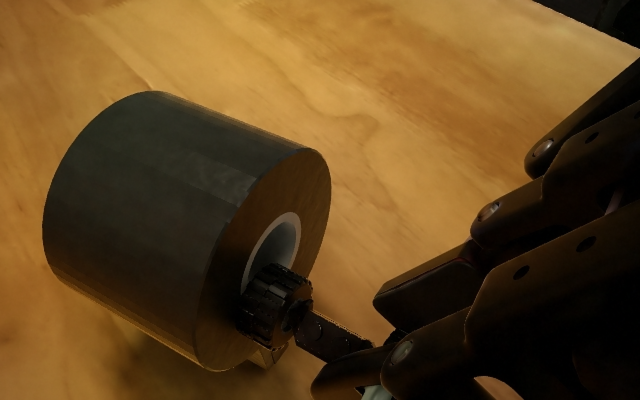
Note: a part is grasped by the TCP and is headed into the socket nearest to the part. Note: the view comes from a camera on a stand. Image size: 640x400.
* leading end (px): (257, 296)
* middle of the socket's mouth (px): (272, 261)
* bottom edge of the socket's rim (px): (252, 301)
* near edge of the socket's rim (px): (256, 252)
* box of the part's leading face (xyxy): [232, 261, 280, 332]
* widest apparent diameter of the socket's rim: 88 px
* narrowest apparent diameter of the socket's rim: 34 px
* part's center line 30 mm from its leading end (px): (354, 350)
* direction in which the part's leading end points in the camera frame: [-0.84, -0.38, 0.39]
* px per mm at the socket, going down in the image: 3.7
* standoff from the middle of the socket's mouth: 1 mm
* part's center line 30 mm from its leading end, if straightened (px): (356, 347)
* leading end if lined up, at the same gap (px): (276, 263)
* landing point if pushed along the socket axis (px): (253, 294)

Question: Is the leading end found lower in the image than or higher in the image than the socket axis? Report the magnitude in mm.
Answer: lower, 10 mm

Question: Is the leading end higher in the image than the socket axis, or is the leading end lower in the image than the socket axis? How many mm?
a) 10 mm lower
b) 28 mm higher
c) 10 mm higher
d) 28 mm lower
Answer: a

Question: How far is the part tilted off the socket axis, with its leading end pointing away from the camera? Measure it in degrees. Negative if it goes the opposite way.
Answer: +1

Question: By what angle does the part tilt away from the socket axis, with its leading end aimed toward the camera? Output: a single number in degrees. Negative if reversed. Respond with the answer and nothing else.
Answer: -1

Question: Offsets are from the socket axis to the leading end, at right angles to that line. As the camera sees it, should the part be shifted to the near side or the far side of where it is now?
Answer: the far side

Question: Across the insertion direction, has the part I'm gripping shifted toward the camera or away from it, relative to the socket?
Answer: It has shifted toward the camera.

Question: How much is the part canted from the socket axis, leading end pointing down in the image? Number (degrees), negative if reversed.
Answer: -2

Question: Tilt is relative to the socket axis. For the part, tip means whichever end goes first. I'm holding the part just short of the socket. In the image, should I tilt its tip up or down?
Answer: Down
